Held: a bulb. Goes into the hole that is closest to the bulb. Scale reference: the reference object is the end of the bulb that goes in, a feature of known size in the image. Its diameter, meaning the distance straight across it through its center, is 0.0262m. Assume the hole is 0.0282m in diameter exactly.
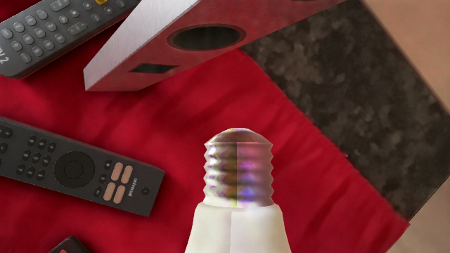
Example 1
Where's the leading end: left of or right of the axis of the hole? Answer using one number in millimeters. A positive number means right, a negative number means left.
9.1
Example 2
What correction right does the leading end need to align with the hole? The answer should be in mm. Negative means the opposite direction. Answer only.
-9.1
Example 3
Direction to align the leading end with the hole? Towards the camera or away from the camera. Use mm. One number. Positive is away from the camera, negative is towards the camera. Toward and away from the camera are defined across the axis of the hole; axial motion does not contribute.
8.9
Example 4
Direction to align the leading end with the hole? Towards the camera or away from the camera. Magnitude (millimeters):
away, 8.9 mm
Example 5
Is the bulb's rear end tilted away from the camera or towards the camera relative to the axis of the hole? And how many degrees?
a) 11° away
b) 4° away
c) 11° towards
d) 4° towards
c
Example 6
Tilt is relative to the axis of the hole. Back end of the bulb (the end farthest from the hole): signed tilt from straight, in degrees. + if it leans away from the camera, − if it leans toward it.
-11°
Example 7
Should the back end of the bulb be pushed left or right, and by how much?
Right, 6°
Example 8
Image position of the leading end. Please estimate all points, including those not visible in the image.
(238, 129)
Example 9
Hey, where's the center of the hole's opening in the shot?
(206, 39)
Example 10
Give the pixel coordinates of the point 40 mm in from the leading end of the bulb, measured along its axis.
(238, 238)
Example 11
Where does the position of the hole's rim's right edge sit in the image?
(240, 36)
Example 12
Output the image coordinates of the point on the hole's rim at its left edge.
(173, 42)
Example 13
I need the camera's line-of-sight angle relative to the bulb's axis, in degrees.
82°
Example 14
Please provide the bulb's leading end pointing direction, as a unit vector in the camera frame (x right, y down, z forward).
[0.01, -0.99, 0.16]
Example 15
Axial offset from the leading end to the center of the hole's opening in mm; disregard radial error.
38.8 mm
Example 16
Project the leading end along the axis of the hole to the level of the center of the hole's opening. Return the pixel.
(228, 29)
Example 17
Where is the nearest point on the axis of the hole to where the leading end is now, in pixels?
(216, 130)
